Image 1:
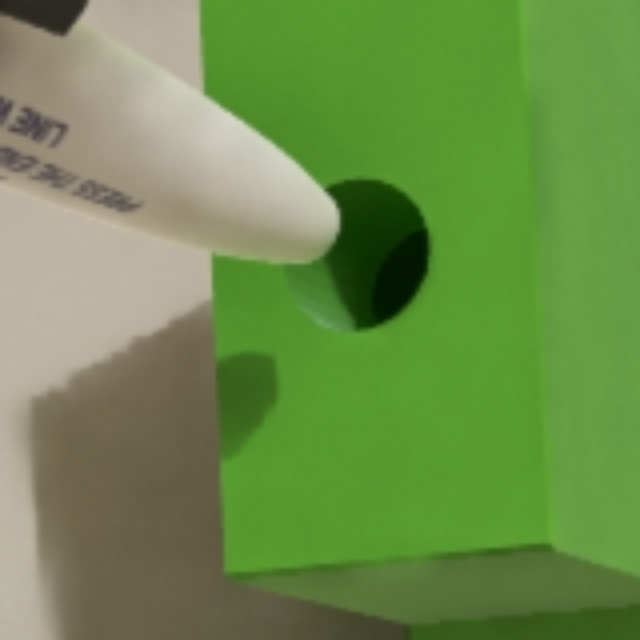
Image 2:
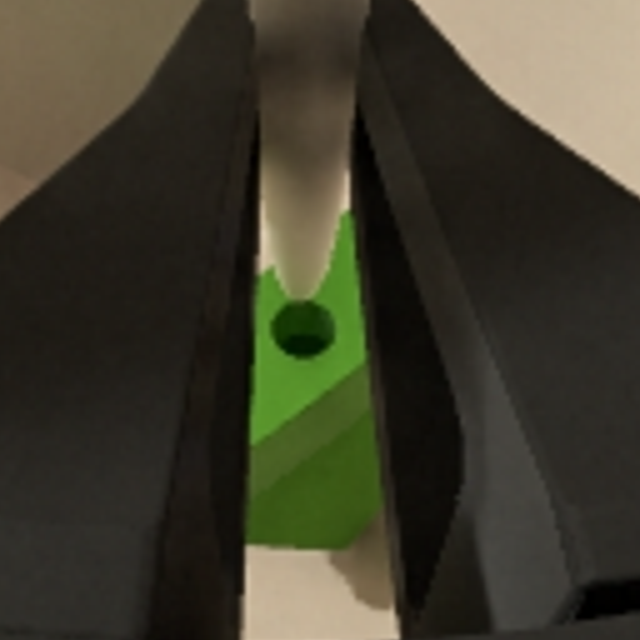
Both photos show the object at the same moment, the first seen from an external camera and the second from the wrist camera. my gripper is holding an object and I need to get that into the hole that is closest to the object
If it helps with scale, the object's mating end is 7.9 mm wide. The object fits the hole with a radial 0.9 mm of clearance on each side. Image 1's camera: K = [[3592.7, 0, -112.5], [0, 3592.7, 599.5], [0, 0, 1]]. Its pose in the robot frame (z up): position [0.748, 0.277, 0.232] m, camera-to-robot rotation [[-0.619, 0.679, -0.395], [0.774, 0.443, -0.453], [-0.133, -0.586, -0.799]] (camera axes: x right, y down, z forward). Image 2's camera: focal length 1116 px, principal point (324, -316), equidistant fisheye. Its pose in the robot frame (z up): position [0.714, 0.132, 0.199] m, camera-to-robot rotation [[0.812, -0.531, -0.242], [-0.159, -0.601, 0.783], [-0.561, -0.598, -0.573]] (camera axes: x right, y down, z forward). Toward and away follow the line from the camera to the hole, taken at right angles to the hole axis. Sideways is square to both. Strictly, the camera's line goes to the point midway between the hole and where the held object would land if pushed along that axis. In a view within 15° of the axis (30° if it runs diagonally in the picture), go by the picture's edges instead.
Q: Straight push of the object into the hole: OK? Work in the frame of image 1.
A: Not yet. Tilt the object's rear end 3° toward the viewer, pivoting on its leading end. Move the object 1.8 mm away from the viewer. Then slide it straight in.
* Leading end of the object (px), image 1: (306, 226)
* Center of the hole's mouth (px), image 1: (356, 254)
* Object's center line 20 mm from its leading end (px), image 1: (155, 157)
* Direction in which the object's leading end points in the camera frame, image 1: [0.51, 0.10, 0.86]
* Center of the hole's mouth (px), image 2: (303, 329)
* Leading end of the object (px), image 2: (299, 287)
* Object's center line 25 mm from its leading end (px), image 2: (301, 221)
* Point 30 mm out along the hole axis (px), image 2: (302, 251)
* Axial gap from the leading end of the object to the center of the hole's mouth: 13.0 mm
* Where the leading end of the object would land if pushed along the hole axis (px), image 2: (300, 318)
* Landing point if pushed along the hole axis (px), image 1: (382, 264)
